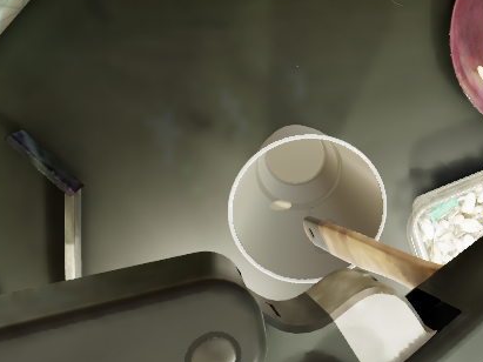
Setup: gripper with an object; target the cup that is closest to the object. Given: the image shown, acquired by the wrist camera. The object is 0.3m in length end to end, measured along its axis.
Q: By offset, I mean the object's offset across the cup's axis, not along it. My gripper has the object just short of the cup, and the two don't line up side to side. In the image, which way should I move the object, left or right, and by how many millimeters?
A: Right, 2.9 mm

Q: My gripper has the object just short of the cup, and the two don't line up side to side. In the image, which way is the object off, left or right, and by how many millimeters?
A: Left, 2.9 mm

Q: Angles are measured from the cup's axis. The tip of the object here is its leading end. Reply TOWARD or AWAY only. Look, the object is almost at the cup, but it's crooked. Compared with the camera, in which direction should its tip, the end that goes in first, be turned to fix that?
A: TOWARD

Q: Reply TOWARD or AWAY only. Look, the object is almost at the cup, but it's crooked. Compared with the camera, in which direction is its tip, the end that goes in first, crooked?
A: AWAY

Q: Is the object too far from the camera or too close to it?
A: Too far from the camera, by 4.3 mm.

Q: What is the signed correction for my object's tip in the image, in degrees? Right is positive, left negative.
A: 11°

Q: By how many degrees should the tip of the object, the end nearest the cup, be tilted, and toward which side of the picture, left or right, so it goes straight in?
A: 11° to the right

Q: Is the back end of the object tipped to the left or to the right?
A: right
